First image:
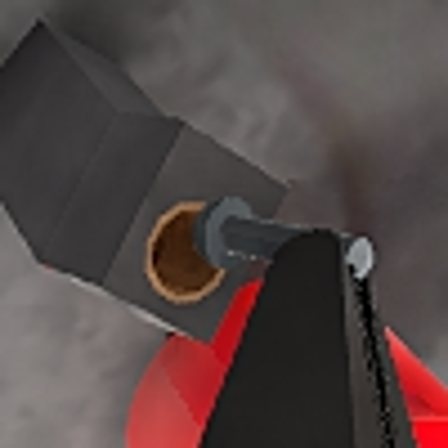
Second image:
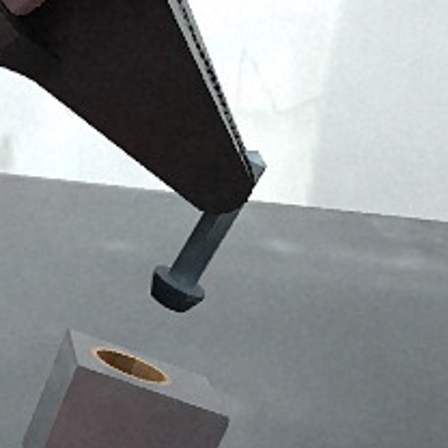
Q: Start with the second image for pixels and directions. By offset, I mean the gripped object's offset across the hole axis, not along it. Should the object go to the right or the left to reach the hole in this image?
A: The left
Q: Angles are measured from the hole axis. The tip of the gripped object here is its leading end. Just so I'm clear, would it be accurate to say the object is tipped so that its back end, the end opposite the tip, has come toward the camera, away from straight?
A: Yes
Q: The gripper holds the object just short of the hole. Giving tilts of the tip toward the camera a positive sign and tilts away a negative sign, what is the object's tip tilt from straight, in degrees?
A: -9°
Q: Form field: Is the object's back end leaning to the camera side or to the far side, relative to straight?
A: The back end leans 9° to the camera side.
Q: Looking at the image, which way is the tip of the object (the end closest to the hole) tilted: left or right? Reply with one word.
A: left
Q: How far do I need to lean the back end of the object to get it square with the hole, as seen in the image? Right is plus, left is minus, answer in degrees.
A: -7°
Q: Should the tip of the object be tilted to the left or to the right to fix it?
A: The tip should be tilted to the right.
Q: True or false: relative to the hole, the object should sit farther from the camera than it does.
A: False
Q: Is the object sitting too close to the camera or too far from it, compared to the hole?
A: Too far
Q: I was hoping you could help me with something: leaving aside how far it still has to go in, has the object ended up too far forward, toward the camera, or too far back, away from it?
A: back
